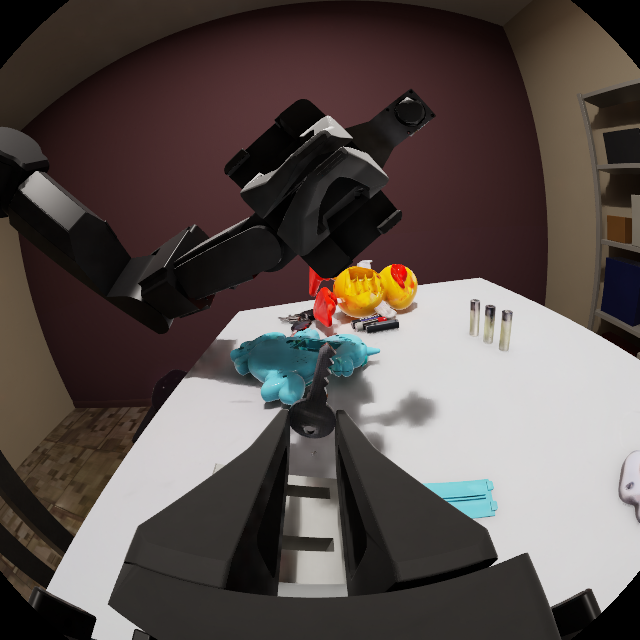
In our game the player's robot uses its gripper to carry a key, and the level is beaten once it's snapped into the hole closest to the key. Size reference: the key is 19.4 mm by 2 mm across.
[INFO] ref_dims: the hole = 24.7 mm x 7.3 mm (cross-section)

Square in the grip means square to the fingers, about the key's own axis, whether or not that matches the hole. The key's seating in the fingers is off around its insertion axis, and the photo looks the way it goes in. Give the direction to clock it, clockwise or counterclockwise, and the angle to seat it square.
counterclockwise, 9°
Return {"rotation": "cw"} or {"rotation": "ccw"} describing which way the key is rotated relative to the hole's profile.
{"rotation": "cw"}
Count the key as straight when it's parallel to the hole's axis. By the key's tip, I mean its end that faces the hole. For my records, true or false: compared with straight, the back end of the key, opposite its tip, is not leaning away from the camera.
False
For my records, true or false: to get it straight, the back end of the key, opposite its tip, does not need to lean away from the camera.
True
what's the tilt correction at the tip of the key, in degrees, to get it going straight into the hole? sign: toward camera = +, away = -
-4°
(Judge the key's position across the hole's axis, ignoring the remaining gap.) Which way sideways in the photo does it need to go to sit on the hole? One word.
right
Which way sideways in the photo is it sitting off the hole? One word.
left
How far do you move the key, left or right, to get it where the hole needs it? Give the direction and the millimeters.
5.1 mm right
